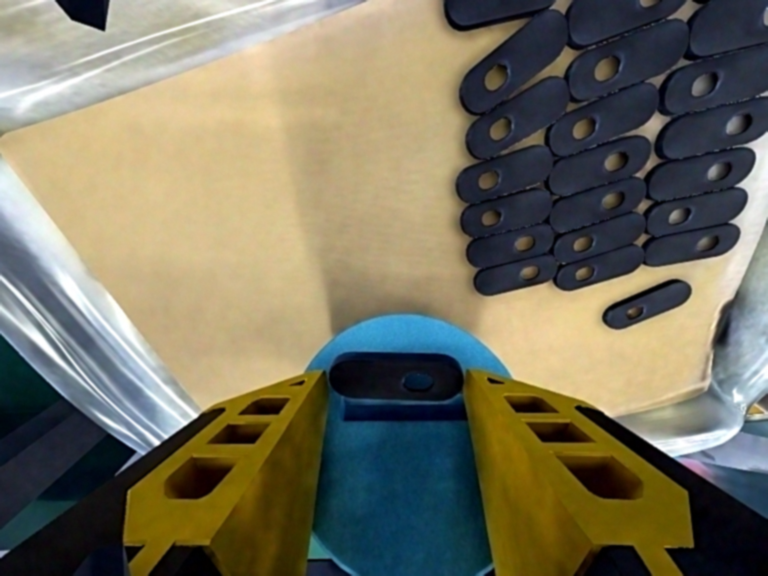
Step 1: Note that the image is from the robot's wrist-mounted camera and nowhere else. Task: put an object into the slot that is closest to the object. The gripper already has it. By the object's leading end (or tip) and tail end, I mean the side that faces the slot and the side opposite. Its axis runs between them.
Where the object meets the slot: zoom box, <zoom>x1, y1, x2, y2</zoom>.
<zoom>240, 200, 540, 500</zoom>
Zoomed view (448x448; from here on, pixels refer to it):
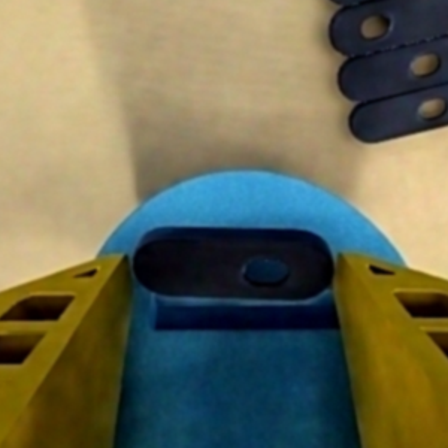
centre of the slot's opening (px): (248, 309)
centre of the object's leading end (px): (231, 294)
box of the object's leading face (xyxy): [155, 285, 312, 303]
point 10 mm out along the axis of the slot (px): (250, 295)
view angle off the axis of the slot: 19°
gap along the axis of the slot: 9.9 mm
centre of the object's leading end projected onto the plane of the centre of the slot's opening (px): (231, 308)
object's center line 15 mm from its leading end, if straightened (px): (231, 269)
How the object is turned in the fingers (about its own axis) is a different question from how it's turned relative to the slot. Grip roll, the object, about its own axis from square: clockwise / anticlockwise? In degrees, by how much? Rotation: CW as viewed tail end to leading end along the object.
clockwise, 1°
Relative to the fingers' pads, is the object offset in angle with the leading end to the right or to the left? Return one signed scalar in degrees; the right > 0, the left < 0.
-1
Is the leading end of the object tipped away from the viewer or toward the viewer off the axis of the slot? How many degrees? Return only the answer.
toward, 21°
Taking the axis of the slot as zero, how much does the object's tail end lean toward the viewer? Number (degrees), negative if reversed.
-21
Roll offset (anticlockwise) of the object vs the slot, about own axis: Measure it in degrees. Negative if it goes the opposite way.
-2
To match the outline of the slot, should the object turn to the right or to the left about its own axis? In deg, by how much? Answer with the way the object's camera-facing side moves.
right, 2°
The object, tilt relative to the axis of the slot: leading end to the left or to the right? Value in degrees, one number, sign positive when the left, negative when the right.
-1
